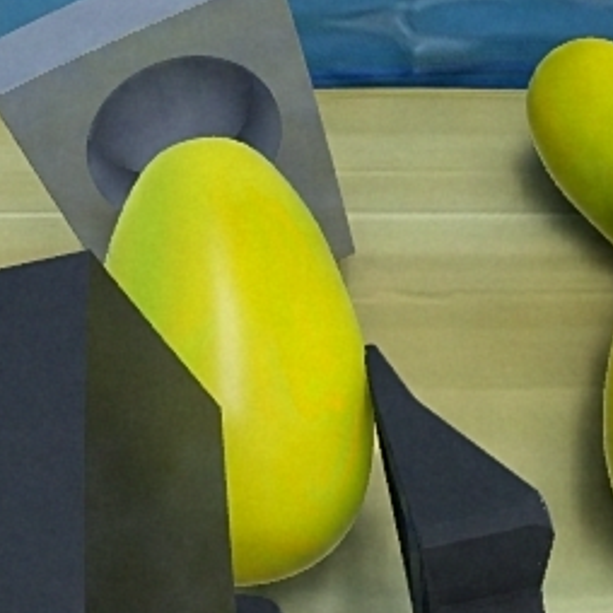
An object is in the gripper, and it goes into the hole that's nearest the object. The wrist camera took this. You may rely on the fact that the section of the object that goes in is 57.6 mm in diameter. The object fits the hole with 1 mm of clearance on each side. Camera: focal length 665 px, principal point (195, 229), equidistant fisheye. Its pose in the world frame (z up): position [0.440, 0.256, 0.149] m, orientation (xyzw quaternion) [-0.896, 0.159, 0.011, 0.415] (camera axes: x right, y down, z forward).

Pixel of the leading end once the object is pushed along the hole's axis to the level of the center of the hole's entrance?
(195, 144)
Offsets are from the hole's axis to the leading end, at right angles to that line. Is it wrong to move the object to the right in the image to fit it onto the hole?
Yes
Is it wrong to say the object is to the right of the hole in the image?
No
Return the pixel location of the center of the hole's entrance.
(186, 146)
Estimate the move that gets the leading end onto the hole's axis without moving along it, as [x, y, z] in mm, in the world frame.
[-2.8, 0.2, 0.0]
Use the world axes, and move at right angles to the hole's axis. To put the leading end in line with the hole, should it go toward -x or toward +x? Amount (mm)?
-x, 2.8 mm
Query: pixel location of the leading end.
(203, 162)
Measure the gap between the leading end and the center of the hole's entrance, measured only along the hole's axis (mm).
10.0 mm
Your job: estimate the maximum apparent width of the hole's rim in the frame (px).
200 px
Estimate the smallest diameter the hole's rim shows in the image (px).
163 px
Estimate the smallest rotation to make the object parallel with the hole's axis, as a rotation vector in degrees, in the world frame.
[-22, 1, 10]
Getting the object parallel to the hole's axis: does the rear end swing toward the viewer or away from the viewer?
toward
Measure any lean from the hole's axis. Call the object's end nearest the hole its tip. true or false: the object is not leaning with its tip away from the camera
true
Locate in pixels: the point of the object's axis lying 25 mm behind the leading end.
(213, 241)
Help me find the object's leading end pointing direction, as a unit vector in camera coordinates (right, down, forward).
[-0.10, -0.88, 0.46]
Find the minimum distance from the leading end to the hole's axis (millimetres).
2.8 mm
